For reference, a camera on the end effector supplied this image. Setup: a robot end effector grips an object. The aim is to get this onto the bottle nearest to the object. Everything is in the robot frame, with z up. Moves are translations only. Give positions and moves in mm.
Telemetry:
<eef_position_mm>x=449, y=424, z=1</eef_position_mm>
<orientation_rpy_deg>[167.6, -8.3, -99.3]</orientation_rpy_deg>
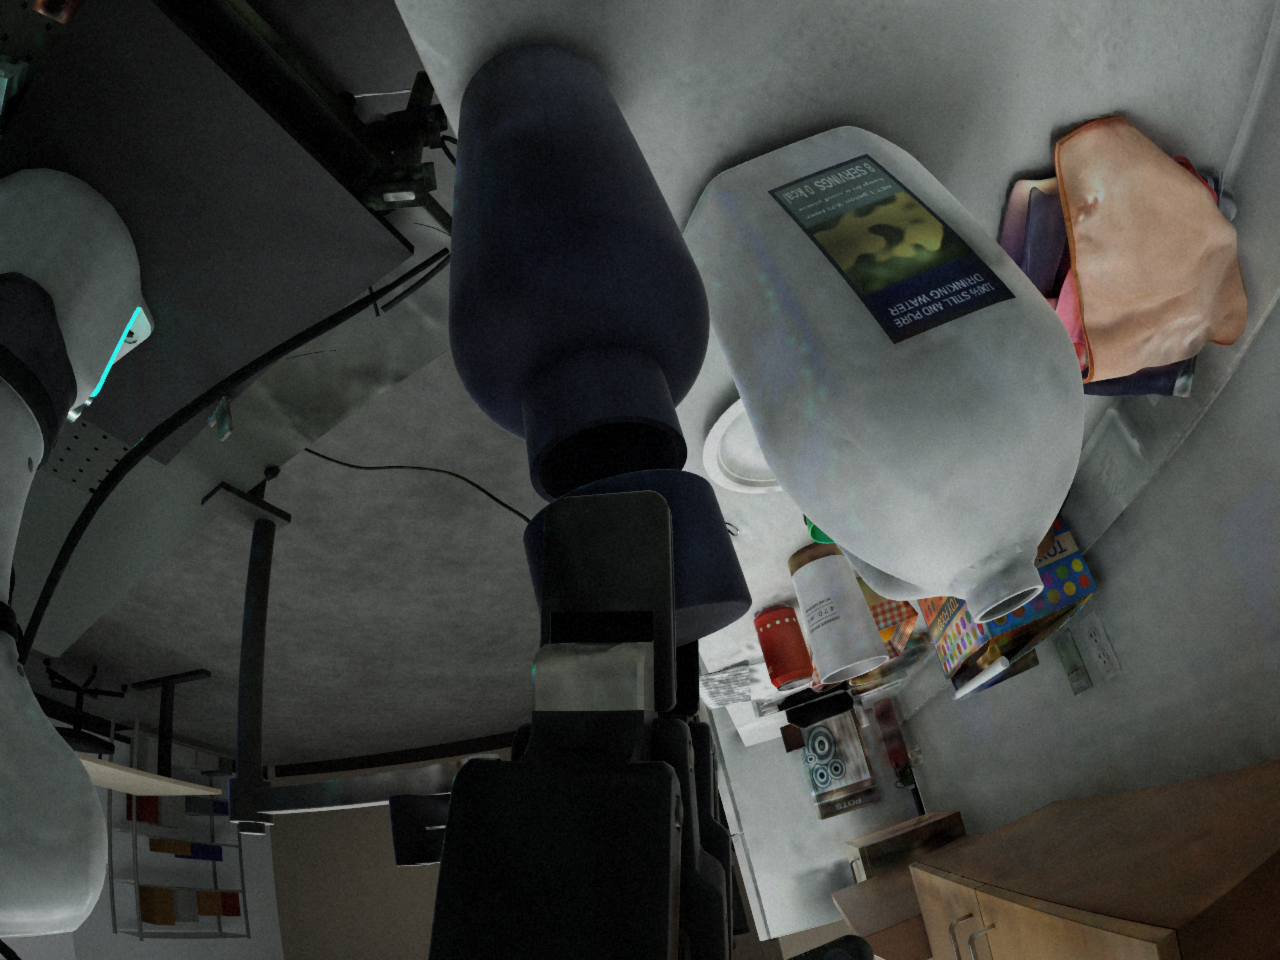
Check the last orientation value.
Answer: [167.6, -8.3, -99.3]
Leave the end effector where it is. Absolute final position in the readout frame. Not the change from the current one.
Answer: x=449, y=424, z=1
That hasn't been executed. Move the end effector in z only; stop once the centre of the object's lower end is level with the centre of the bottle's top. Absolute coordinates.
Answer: x=449, y=424, z=-12
